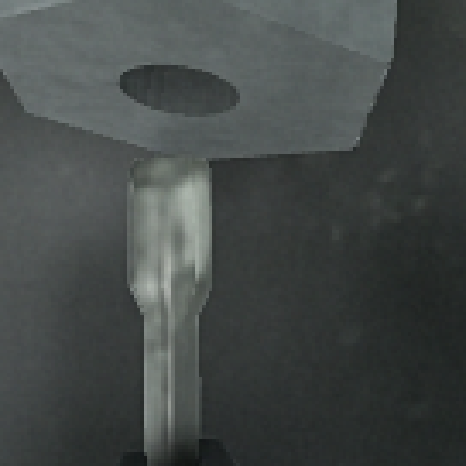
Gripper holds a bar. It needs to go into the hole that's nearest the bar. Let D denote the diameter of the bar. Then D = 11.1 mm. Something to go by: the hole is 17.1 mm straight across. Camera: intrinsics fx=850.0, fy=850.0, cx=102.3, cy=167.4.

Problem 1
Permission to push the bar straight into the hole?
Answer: Not yet. Swing the bar's back end 10 deg to the left and 10 deg toward the viewer, pivoting on its leading end. Then slide it straight in.
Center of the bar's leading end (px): (169, 159)
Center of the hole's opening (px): (178, 91)
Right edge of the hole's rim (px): (239, 100)
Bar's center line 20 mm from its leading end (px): (170, 308)
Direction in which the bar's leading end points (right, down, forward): [0.00, -0.99, 0.14]

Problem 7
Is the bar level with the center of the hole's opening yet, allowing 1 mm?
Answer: No
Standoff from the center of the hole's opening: 10 mm
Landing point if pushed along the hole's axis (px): (180, 90)
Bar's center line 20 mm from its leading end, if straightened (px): (146, 304)
